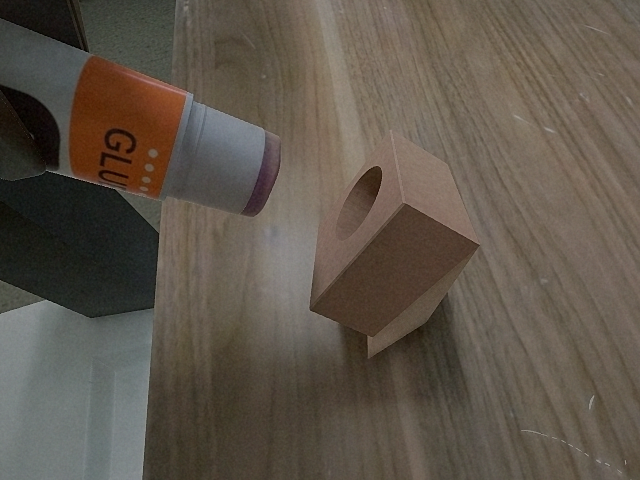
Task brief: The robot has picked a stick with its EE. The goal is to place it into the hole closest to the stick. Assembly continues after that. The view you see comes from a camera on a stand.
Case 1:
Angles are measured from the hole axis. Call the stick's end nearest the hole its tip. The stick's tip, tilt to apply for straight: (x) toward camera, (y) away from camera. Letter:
x
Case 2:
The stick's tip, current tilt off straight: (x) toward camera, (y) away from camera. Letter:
y
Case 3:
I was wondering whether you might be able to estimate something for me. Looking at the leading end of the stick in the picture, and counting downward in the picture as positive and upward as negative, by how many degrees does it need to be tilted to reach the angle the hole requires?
+9°
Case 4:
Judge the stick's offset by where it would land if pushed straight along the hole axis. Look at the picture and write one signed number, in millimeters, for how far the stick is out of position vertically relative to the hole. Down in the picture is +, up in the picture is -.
+5.7 mm
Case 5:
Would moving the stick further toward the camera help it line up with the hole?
No
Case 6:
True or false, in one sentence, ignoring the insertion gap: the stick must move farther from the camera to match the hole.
True, it must move farther from the camera.
